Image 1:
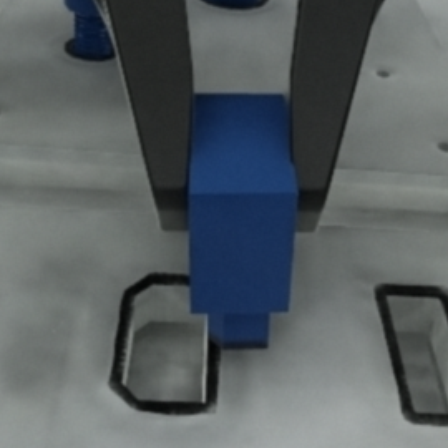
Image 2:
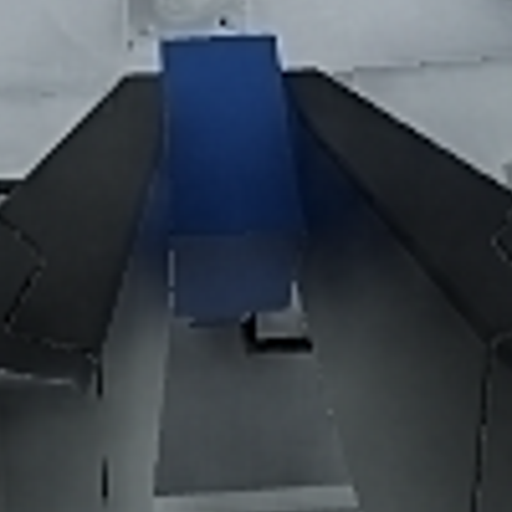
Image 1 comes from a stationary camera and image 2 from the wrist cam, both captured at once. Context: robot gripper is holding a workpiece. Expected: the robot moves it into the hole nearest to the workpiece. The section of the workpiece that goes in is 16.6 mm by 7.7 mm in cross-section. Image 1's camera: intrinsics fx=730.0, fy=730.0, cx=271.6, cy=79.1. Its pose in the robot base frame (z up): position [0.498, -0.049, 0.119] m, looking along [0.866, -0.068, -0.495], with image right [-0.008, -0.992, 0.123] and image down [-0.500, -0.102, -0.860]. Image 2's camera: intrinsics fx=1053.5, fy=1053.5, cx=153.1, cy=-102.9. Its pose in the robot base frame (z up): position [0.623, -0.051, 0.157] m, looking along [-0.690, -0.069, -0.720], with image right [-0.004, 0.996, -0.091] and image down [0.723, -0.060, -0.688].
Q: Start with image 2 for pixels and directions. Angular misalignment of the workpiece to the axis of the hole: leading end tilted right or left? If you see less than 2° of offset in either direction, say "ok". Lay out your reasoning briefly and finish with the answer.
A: Leading end at (218, 251)
20 mm back along its center line: (225, 162)
If it were straight, that would be at (209, 160)
The difference has a component of 15.9 px right
At about 10.12 px/mm, that's 15.9 / 10.12 = 1.6 mm
Its upper end leans asin(1.6 / 20) = 5° that way, so its leading end points left
Answer: Left
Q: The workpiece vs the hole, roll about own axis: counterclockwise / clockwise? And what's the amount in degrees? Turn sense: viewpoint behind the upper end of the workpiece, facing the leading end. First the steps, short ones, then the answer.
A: Across its leading end, its midline runs from (184, 253) to (252, 249)
Matched to the hole, that would run from (184, 252) to (252, 249)
So it's rolled about 1° counterclockwise
Answer: 1° counterclockwise
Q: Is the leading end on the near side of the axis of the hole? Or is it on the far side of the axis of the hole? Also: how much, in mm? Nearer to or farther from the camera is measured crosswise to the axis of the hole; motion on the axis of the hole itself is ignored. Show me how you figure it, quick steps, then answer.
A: Image 2: leading end at (218, 251), hole at (294, 249)
Image 1: leading end at (236, 300), hole at (168, 336)
Let g be the gap along the axis, d the offset away from image 2's camera, and s the offset to the right in image 2
s ≈ -8.7 mm
In image 2 it looks -0.6 mm out along the axis: 0.42 g + 0.9 d + 0.07 s = -0.6
In image 1 it looks 4.9 mm out along the axis: 0.65 g - 0.76 d + 0.06 s = 4.9
Solving: g = 5.4 mm, d = -2.5 mm
Answer: 2.5 mm to the near side
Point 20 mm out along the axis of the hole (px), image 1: (176, 225)
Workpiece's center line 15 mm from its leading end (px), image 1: (238, 214)
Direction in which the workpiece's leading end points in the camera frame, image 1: [-0.04, 0.87, 0.49]
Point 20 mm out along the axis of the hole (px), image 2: (295, 163)
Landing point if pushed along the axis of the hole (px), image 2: (220, 271)
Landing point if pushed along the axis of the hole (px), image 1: (232, 327)
